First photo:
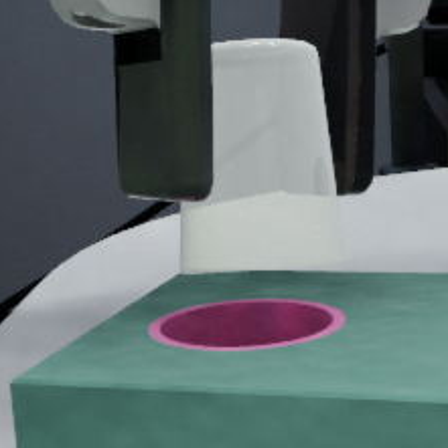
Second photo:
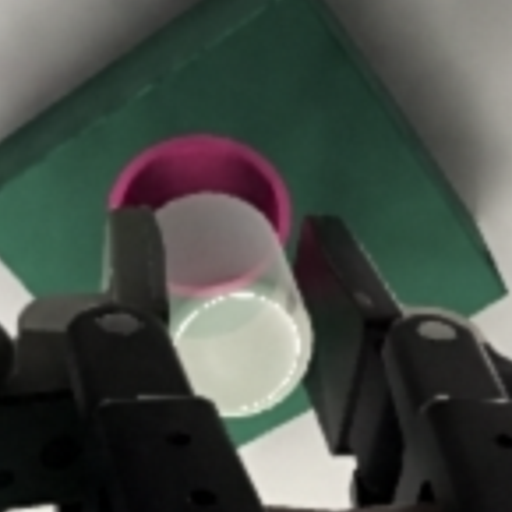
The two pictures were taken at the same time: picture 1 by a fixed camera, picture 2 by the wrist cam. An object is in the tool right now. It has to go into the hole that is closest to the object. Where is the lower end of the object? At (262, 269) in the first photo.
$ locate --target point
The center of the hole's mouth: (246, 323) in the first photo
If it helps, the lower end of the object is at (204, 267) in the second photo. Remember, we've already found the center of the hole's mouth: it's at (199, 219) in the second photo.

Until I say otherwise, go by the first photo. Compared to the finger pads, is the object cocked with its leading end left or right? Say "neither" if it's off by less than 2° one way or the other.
neither
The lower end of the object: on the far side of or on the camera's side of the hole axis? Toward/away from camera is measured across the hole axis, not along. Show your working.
The first photo: leading end at (262, 269), hole at (246, 323)
The second photo: leading end at (204, 267), hole at (199, 219)
Let g be the gap along the axis, d the offset away from the first photo's camera, and s the offset to the right in the first photo
s ≈ 3.2 mm
In the first photo it looks 8.5 mm out along the axis: 0.97 g + 0.26 d = 8.5
In the second photo it looks 8.2 mm out along the axis: 0.47 g - 0.72 d + 0.51 s = 8.2
Solving: g = 9.5 mm, d = -2.9 mm
Final answer: Camera's side
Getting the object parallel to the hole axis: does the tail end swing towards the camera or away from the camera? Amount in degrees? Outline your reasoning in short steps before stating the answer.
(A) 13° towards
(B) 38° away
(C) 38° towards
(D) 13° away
If it were straight, the object would be seen about 77° from end-on
It's seen about 90° from end-on
Its tail end leans 90 - 77 = 13° away from the camera, so its leading end points towards the camera
Final answer: A
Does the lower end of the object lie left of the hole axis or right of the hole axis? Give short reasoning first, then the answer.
Leading end at (262, 269), hole at (246, 323)
Gap along the axis ≈ 9.6 mm
Pushed straight in, it lands at (266, 326)
Its miss has a component of 19.5 px right
Scale that way ≈ 6.1 px/mm
Offset = 19.5 / 6.1 = 3.2 mm
Final answer: Right
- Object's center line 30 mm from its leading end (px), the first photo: (251, 84)
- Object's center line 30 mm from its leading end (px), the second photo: (232, 336)
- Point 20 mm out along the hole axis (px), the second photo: (199, 277)
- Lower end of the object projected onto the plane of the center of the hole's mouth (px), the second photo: (204, 239)
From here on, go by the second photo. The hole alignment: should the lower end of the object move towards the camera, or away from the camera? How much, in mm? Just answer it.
Towards, 4.2 mm
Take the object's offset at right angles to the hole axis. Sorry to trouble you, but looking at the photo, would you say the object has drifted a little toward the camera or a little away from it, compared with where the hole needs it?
away
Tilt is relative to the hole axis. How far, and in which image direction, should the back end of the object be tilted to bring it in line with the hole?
8° to the left
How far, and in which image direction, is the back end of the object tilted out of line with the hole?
8° to the right
